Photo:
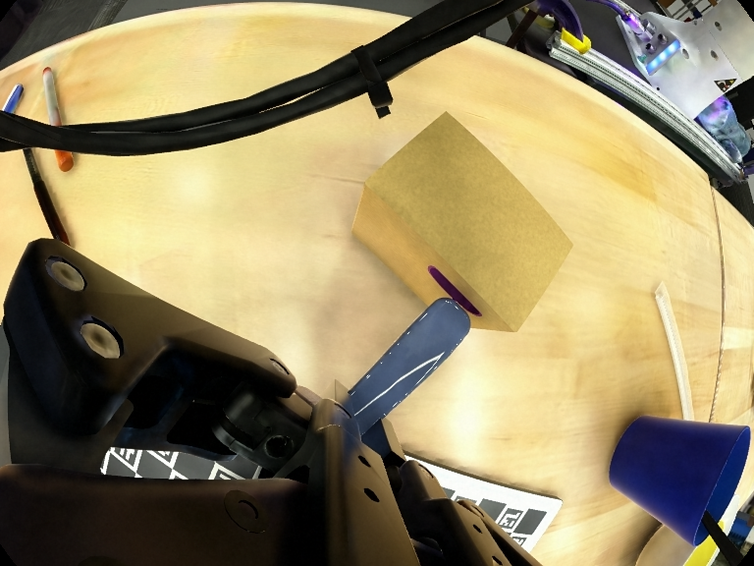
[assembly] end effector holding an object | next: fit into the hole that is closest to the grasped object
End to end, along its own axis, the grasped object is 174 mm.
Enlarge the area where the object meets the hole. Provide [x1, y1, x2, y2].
[320, 230, 550, 460]
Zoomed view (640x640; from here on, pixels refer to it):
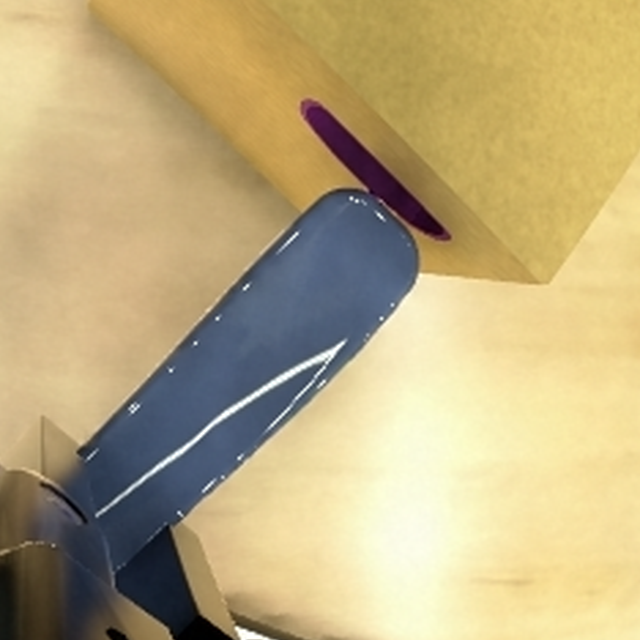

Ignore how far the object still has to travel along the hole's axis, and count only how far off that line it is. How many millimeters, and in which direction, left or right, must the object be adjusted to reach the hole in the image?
5.5 mm, left

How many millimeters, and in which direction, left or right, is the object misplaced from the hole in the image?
5.5 mm, right

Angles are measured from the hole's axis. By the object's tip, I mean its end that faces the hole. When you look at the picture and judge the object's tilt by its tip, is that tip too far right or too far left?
The tip is too far right.

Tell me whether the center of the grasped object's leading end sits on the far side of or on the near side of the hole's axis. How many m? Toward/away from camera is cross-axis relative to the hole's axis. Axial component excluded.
near side, 0.0002 m

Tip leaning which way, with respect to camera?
Toward the camera.

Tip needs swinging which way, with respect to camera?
Away from the camera.

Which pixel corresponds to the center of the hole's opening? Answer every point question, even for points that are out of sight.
(370, 173)

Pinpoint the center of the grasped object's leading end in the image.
(391, 212)

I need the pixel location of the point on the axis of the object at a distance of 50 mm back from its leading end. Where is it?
(126, 486)

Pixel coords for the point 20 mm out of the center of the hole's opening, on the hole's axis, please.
(270, 289)

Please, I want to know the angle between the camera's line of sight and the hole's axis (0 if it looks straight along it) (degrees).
72.5 degrees

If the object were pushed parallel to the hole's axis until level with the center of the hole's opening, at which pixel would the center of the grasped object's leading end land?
(402, 199)

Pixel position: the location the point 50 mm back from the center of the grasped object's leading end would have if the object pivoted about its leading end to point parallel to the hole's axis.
(127, 510)
